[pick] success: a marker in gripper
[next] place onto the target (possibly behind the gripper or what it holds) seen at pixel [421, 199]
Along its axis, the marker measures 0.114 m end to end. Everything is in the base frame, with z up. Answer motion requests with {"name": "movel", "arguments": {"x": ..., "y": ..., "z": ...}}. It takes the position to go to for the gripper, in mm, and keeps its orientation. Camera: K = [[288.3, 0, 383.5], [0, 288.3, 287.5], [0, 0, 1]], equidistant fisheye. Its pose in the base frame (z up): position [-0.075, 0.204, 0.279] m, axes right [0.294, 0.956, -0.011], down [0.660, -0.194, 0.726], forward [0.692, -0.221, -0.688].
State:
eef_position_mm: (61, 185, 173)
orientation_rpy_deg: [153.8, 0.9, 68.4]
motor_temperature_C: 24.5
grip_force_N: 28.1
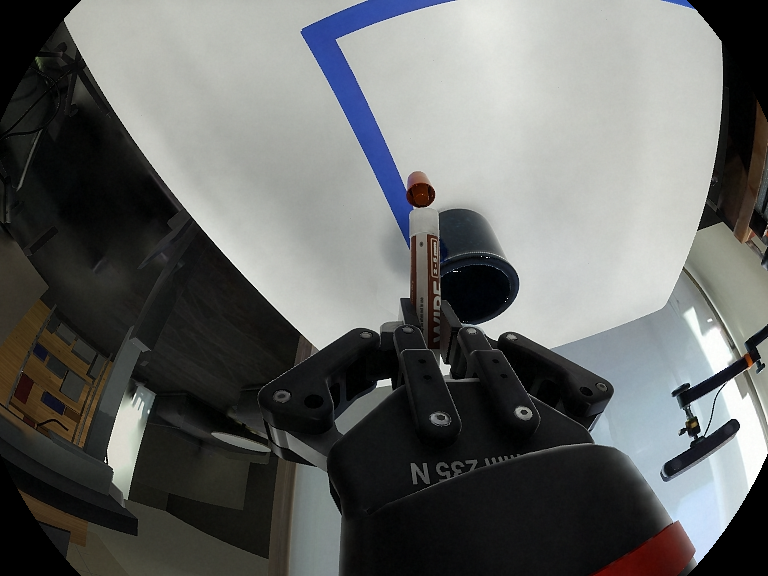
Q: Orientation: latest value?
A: [153.8, 0.9, 68.4]
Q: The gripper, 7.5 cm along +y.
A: {"name": "movel", "arguments": {"x": 61, "y": 260, "z": 173}}
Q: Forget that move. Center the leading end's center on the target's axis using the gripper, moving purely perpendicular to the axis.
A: {"name": "movel", "arguments": {"x": 54, "y": 186, "z": 173}}
